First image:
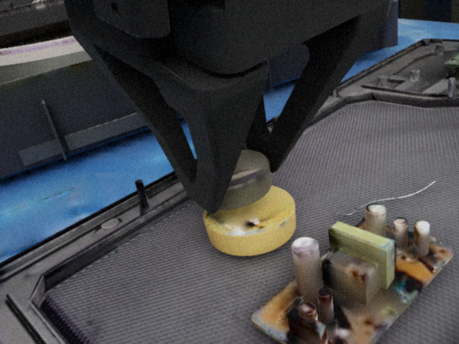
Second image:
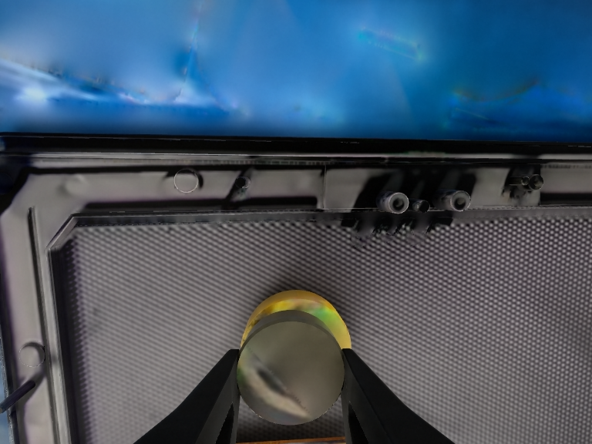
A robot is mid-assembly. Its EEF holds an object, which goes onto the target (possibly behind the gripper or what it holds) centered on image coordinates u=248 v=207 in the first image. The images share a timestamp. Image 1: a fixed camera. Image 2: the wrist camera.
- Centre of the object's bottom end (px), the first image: (234, 189)
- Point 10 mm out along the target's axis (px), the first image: (244, 187)
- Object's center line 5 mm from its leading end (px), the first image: (232, 178)
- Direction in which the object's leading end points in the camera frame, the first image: [0.22, 0.86, 0.45]
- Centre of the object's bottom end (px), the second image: (290, 357)
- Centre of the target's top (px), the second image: (296, 351)
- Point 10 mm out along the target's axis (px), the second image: (298, 367)
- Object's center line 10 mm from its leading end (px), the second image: (290, 373)
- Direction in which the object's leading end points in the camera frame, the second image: [-0.03, -0.08, 1.00]
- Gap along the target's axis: 9.4 mm
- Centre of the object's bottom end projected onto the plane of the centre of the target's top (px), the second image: (289, 343)
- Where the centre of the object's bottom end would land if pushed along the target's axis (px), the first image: (238, 207)
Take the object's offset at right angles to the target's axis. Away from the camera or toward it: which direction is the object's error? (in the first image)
Away from the camera.
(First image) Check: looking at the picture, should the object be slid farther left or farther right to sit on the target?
Farther right
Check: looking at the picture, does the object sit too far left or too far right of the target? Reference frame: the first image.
Too far left
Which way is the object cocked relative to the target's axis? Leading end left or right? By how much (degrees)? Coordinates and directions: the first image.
Right, 3 deg
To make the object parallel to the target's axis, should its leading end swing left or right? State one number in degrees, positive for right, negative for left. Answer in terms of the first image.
-3
